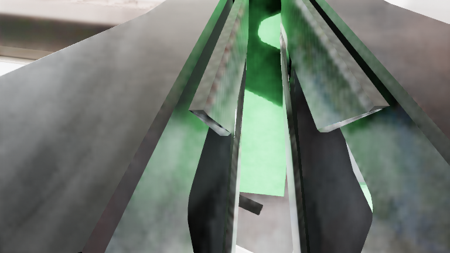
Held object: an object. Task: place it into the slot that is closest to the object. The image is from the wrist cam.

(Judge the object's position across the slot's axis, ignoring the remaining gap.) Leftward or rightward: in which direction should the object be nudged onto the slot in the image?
Leftward
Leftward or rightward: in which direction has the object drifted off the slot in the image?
Rightward
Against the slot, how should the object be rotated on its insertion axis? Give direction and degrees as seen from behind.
Clockwise 13°
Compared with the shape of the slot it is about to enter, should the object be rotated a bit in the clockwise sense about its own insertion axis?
Yes
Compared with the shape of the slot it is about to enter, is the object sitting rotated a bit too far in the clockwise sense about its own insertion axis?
No
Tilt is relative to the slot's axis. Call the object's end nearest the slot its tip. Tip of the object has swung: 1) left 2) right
2
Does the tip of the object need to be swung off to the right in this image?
No.
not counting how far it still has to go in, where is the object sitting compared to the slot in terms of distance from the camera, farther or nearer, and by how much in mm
nearer, 1.5 mm
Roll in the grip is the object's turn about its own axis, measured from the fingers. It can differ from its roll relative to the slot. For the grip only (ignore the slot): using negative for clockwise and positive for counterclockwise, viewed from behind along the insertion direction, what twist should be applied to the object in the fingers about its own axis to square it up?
6°
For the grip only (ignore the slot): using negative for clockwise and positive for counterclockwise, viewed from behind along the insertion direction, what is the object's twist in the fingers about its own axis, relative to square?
-6°
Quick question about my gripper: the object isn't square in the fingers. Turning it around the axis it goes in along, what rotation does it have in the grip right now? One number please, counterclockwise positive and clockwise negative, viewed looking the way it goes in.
-6°
